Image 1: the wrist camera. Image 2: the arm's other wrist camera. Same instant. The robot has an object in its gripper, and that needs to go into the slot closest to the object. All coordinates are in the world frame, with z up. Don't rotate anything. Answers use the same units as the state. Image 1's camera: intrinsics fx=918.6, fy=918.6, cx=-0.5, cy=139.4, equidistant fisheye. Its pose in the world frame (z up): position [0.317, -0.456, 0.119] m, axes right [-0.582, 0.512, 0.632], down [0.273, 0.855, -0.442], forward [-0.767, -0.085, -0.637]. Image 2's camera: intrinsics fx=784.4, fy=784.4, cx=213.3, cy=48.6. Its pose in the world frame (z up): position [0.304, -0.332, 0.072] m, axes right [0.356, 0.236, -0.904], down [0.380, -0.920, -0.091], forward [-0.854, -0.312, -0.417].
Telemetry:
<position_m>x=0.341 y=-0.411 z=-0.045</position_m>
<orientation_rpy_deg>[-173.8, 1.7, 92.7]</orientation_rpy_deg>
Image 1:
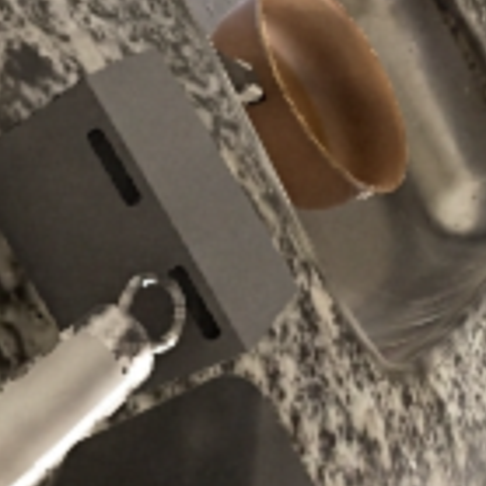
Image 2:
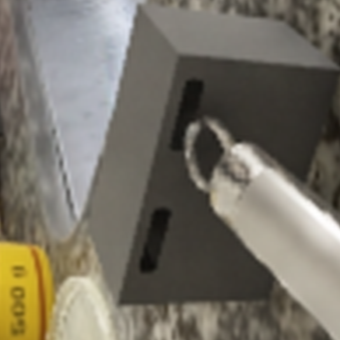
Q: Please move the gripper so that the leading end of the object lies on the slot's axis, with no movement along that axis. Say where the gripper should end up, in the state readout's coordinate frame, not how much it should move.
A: x=0.341 y=-0.406 z=-0.043

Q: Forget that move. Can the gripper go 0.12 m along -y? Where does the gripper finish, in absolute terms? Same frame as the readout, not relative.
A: x=0.341 y=-0.531 z=-0.045
